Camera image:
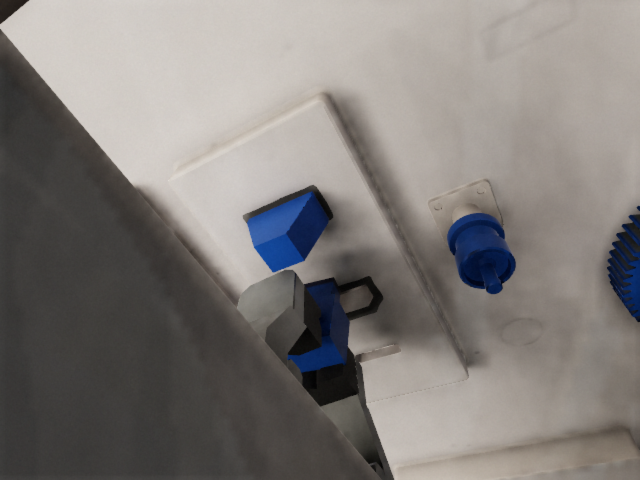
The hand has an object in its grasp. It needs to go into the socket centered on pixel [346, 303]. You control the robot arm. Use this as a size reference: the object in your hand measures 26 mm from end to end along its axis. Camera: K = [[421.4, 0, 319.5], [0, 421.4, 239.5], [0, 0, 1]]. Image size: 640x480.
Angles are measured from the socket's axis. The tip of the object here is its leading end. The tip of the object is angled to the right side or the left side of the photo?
It is angled to the right side.

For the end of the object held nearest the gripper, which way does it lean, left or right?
left

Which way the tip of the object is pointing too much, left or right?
It points too much to the right.

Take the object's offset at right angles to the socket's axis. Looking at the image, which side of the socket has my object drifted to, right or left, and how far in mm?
Left, 11 mm

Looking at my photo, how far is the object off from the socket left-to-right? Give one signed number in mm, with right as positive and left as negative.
-11 mm

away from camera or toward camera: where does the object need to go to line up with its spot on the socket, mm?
away from camera, 5 mm

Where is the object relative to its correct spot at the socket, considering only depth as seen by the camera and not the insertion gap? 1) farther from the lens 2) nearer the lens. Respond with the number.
2
